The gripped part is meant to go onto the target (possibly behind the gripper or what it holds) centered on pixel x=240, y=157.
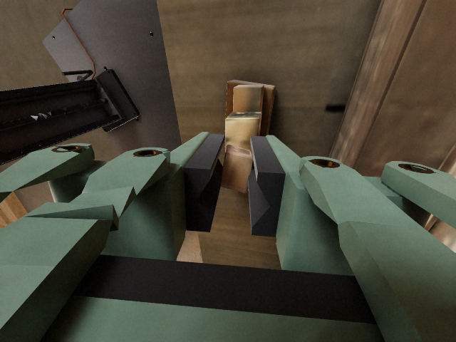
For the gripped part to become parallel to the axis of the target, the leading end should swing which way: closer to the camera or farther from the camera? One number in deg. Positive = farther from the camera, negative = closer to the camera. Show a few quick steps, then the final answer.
Leading end at (237, 164)
10 mm back along its center line: (236, 171)
If it were straight, that would be at (232, 173)
The difference has a component of 2.9 px closer to the camera
At about 1.67 px/mm, that's 2.9 / 1.67 = 1.7 mm
Its rear end leans asin(1.7 / 10) = 10° that way, so its leading end points farther from the camera
Final answer: -10
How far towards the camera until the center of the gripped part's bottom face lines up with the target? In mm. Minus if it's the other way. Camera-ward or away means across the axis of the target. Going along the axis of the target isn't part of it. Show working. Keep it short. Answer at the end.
Leading end at (237, 164), target at (240, 157)
Gap along the axis ≈ 8.7 mm
Pushed straight on, it lands at (240, 157)
Its miss has a component of 0.0 px closer to the camera
Scale that way ≈ 1.51 px/mm
Offset = 0.0 / 1.51 = 0.0 mm
Final answer: 0.0
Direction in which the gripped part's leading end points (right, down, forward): [0.07, -0.40, 0.92]
